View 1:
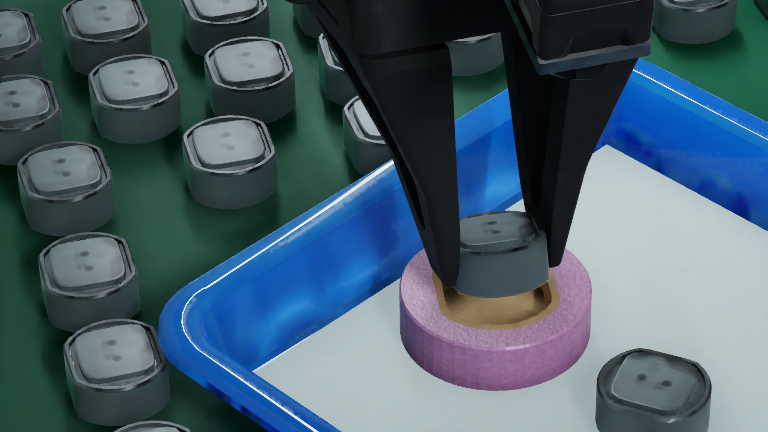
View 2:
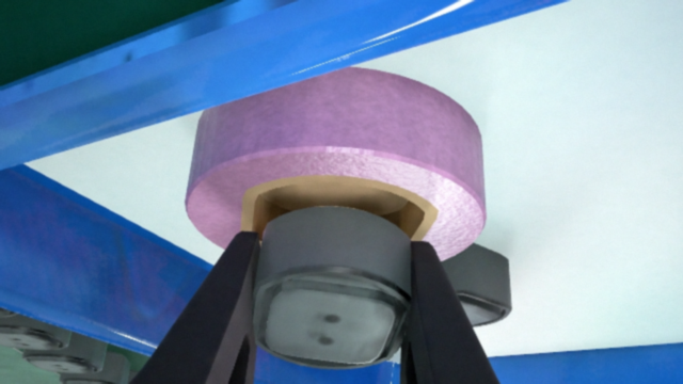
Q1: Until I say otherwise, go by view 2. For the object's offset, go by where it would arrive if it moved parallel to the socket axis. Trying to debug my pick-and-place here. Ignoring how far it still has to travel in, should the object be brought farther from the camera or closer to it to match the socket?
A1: Closer
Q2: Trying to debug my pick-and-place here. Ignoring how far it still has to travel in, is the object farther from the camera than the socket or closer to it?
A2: Farther
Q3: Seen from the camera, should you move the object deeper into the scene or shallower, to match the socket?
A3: Shallower
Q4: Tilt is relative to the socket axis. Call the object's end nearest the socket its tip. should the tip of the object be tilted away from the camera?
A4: no
